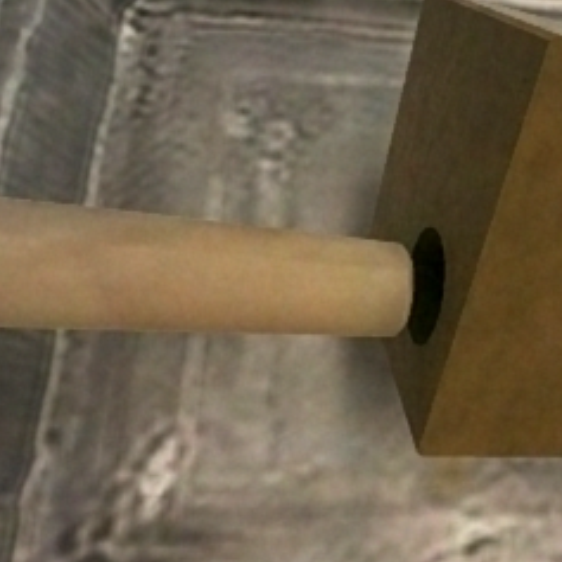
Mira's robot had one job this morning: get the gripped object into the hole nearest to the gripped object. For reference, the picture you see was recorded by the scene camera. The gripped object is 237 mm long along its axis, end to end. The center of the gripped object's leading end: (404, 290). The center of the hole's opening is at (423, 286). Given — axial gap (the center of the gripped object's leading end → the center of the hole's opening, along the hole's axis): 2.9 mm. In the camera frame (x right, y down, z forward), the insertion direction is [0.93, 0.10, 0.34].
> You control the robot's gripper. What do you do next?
Swing the gripped object's rear end 4° closer to the camera, pivoting on its leading end. Shift the gripped object 0.8 mm up in the image and 1.4 mm farther from the camera. Then slide it straight in.
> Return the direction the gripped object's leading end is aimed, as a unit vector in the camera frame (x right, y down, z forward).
[0.96, 0.08, 0.27]
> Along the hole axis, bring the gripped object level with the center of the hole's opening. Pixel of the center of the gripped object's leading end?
(425, 292)
